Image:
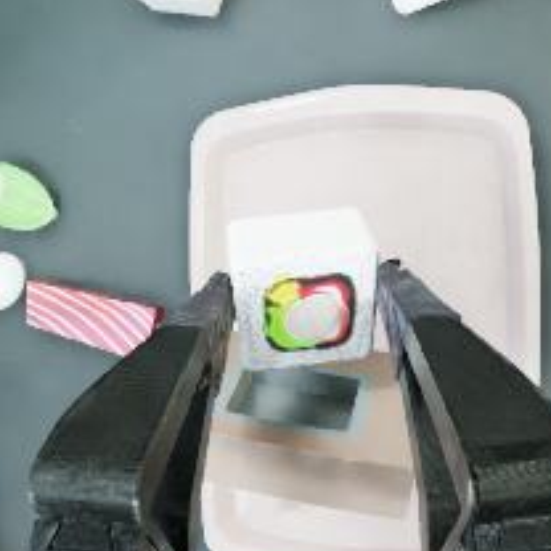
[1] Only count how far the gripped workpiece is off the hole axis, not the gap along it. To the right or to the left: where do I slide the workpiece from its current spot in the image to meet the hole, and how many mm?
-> To the left, 3.5 mm

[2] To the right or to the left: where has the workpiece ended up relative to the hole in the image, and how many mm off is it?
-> To the right, 3.5 mm

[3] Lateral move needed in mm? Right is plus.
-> -3.5 mm

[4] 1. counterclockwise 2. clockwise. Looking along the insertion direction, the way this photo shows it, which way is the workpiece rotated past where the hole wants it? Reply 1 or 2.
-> 1

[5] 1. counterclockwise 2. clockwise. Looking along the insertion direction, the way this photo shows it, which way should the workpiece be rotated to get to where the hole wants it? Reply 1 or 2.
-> 2

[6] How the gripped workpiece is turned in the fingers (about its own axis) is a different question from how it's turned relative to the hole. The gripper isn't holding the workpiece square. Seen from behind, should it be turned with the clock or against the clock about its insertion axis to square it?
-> It should be turned with the clock.

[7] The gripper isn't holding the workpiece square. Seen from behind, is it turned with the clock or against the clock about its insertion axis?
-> It's turned against the clock.

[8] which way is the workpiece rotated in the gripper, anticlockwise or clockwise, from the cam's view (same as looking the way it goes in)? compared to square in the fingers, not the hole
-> anticlockwise
